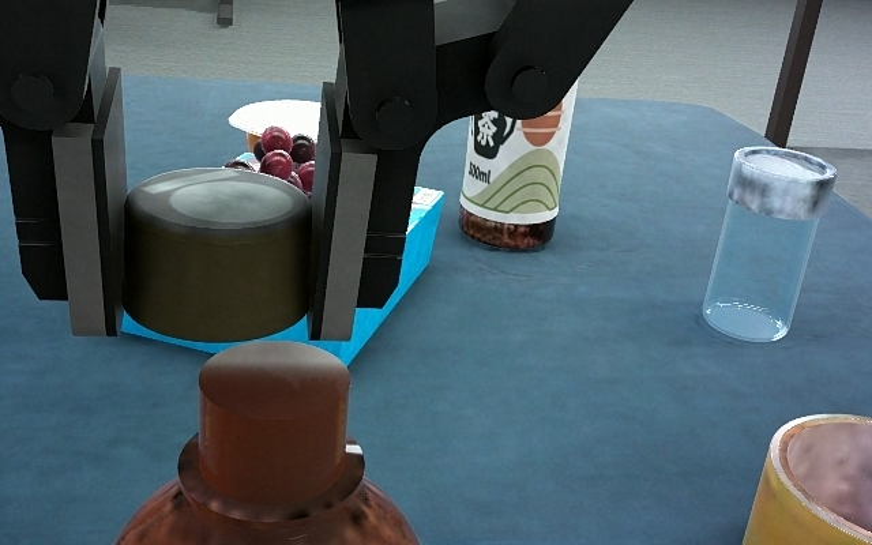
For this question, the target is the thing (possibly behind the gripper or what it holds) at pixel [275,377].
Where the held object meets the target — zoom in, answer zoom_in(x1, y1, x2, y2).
zoom_in(0, 85, 460, 545)
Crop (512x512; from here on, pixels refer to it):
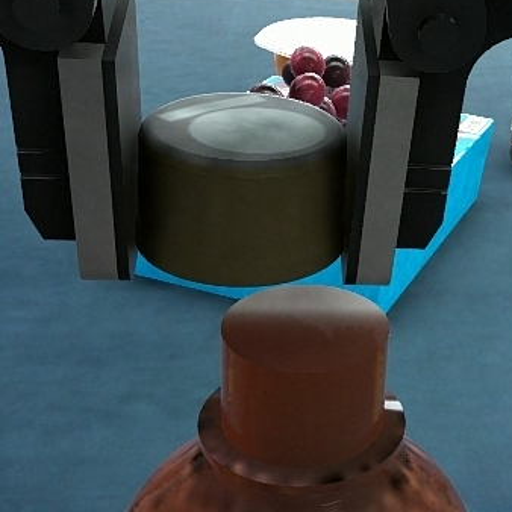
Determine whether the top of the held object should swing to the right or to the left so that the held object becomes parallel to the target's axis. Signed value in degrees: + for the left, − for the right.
1
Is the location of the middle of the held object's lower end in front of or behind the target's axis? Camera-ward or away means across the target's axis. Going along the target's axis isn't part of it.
Behind
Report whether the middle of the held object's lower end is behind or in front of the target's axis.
Behind
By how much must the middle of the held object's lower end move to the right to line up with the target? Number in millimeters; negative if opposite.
10
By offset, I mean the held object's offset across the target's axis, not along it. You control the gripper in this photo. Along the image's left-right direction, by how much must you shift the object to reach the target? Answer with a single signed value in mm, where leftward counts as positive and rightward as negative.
-10 mm
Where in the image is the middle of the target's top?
(306, 325)
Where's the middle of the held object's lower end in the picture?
(242, 237)
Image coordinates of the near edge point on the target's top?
(308, 373)
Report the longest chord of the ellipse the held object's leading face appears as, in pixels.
211 px
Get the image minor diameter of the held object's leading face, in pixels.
95 px
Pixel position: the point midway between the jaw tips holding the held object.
(242, 212)
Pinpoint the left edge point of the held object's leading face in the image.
(135, 234)
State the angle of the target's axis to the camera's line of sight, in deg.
58°
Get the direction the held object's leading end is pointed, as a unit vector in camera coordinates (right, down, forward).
[-0.11, 0.90, 0.42]
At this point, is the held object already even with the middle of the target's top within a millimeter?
No
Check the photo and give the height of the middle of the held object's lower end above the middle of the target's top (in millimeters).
11 mm
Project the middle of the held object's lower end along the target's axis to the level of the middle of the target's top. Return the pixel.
(242, 301)
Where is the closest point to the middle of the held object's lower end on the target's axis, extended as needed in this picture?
(308, 260)
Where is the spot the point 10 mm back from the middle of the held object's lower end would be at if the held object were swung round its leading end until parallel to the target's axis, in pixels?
(242, 176)
